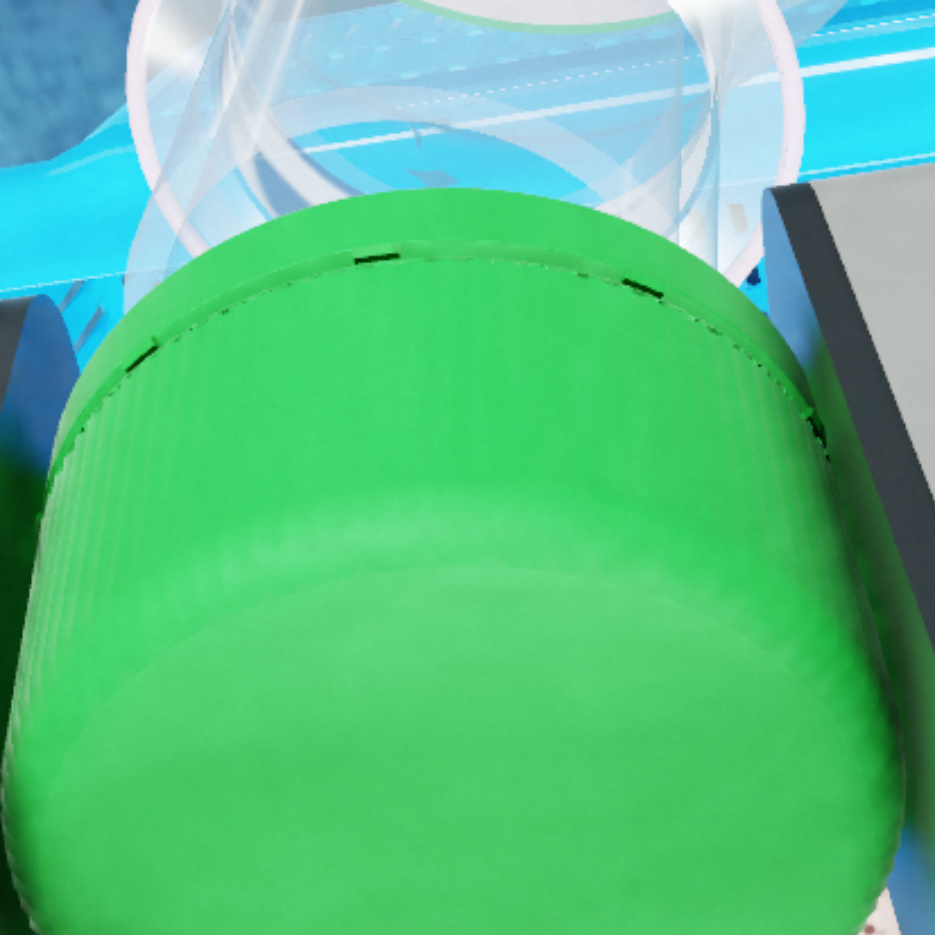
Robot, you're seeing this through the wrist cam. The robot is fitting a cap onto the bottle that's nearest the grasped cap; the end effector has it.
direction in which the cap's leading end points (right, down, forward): [-0.02, -0.49, 0.87]

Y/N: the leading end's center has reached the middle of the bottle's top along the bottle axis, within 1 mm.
no
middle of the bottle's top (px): (415, 339)

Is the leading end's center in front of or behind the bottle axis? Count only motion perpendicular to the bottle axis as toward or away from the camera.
behind

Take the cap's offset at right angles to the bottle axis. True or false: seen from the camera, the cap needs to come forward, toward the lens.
True
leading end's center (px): (440, 506)

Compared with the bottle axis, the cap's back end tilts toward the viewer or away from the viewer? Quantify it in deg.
toward, 2 degrees

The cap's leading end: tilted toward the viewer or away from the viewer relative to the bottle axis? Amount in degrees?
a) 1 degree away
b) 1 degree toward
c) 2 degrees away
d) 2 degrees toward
c
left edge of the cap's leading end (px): (50, 471)
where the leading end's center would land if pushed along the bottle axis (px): (457, 399)

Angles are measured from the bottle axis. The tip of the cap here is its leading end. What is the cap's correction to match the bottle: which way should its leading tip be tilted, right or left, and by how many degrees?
Right, 8 degrees
